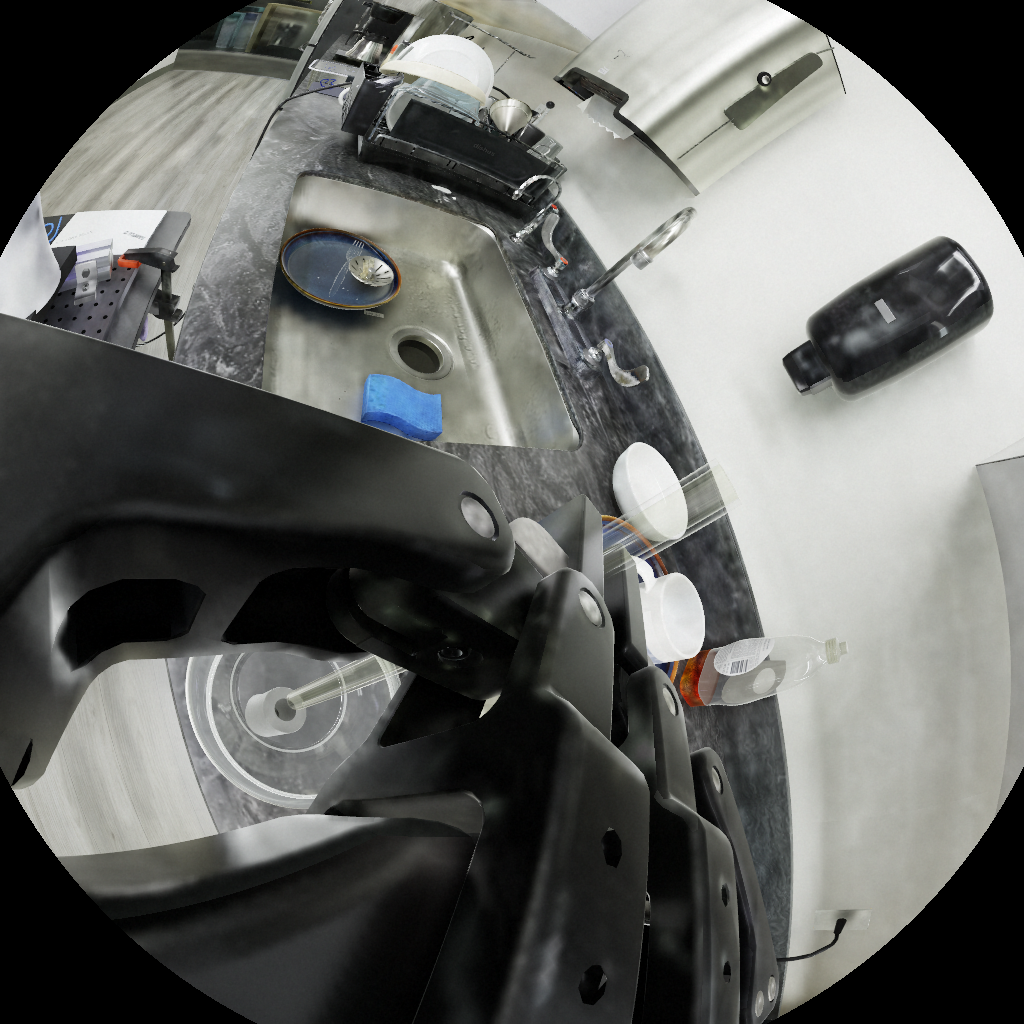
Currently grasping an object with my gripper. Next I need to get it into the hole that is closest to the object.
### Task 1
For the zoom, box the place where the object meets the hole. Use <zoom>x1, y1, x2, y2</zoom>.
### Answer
<zoom>250, 640, 350, 740</zoom>
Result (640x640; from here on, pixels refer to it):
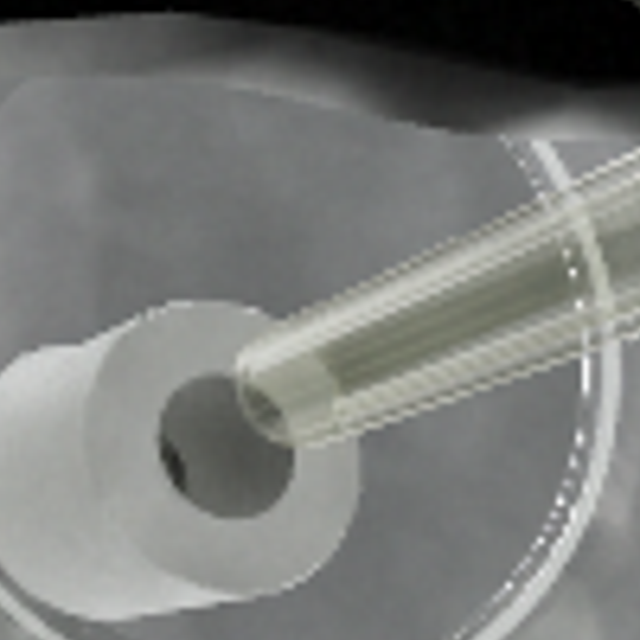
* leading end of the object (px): (291, 387)
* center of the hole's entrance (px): (226, 446)
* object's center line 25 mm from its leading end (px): (397, 345)
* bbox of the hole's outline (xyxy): [158, 373, 294, 520]
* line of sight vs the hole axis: 21.2°
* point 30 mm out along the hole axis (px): (363, 401)
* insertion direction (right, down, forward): [-0.76, 0.49, 0.44]
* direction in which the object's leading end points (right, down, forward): [-0.73, 0.49, 0.47]
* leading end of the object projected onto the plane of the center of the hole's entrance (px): (286, 389)
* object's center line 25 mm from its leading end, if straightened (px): (409, 344)

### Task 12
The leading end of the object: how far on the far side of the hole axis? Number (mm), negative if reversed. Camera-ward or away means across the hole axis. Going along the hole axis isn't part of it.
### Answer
7.2

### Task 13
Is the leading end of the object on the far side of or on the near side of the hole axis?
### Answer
far side

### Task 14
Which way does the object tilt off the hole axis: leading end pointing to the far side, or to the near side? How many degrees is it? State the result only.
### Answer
far side, 2.2°

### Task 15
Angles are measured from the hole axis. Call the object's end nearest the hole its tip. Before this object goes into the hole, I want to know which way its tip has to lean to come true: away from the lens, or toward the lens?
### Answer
Toward the lens

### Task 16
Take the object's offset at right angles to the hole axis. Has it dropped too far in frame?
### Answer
No
